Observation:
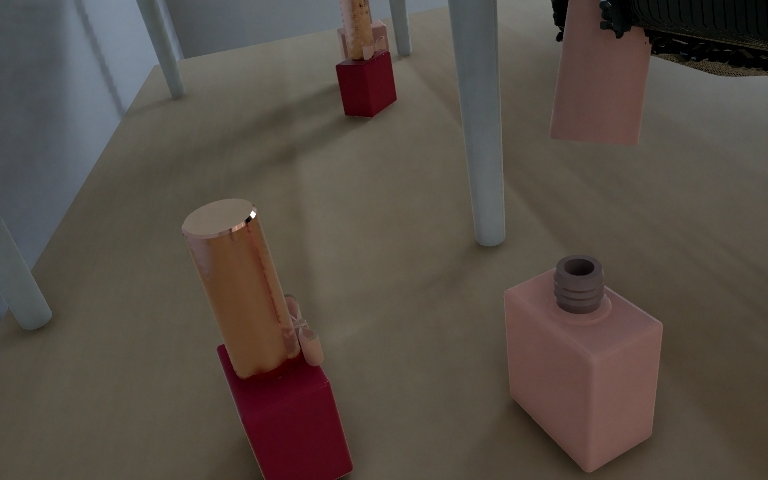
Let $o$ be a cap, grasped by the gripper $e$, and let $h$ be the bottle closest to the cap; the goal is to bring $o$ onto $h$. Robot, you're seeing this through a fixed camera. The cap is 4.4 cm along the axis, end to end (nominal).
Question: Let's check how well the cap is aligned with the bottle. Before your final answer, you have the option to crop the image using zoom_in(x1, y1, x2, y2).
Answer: zoom_in(320, 50, 730, 460)
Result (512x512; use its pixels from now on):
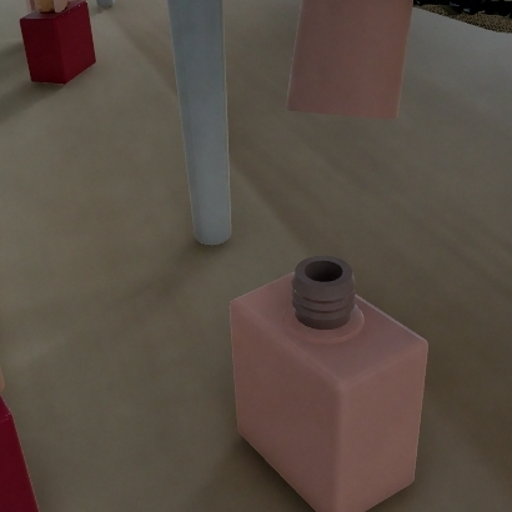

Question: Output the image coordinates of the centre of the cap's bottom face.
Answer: (340, 114)

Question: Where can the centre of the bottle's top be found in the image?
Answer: (323, 270)

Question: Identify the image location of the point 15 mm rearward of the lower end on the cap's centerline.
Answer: (353, 18)

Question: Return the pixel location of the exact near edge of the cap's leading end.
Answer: (343, 115)

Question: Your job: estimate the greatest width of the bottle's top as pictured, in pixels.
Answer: 59 px

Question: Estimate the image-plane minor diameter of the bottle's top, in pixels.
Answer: 32 px

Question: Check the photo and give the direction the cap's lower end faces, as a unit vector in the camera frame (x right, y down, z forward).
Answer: [-0.07, 0.98, 0.20]

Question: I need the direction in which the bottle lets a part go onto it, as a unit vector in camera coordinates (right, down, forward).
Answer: [0.16, 0.84, 0.52]

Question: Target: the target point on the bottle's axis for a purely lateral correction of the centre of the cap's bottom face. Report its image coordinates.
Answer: (325, 116)

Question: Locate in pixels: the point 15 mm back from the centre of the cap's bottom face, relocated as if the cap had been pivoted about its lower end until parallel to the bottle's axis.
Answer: (342, 22)

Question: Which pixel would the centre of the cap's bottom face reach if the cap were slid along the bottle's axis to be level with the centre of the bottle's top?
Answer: (336, 268)

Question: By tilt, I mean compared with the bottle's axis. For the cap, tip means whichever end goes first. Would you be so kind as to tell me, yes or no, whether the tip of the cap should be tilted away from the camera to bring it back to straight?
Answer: Yes

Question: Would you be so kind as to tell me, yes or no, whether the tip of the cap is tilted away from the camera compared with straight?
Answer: No

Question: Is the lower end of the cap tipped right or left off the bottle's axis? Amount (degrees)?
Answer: left, 7°

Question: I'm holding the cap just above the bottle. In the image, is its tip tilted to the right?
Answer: No
